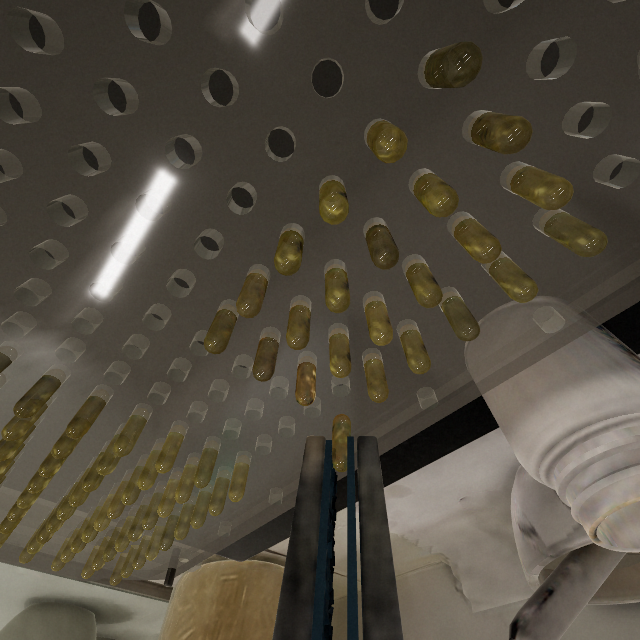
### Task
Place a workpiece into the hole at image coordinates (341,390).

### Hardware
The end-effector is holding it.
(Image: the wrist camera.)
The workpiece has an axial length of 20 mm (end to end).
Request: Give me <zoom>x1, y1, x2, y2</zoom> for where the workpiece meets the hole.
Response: <zoom>270, 350, 400, 480</zoom>
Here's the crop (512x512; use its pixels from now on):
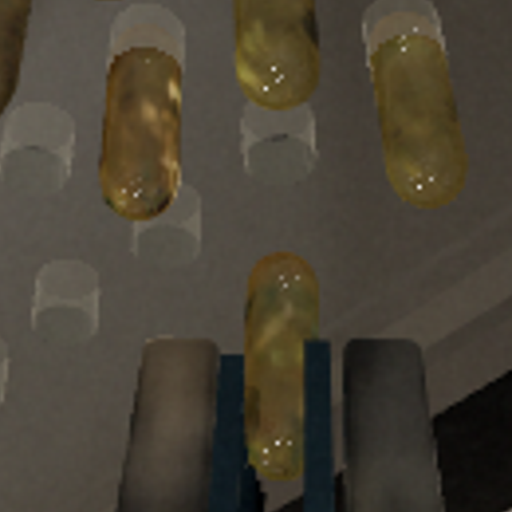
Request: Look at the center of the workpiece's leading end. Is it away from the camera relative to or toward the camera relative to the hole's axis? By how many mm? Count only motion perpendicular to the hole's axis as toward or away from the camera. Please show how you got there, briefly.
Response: Leading end at (283, 258), hole at (279, 160)
Gap along the axis ≈ 6.2 mm
Pushed straight in, it lands at (279, 202)
Its miss has a component of 41.8 px away from the camera
Scale that way ≈ 7.73 px/mm
Offset = 41.8 / 7.73 = 5.4 mm
Answer: Away, 5.4 mm
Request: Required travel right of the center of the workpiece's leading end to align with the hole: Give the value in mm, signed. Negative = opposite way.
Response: 0.2
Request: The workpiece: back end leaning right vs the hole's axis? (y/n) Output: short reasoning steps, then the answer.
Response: Leading end at (283, 258)
10 mm back along its center line: (282, 361)
If it were straight, that would be at (289, 360)
The difference has a component of 7.4 px left
At about 12.55 px/mm, that's 7.4 / 12.55 = 0.6 mm
Its back end leans asin(0.6 / 10) = 3° that way, so its leading end points right
Answer: No
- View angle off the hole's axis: 47°
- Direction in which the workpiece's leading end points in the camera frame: [0.06, -0.59, 0.80]
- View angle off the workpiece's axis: 52°
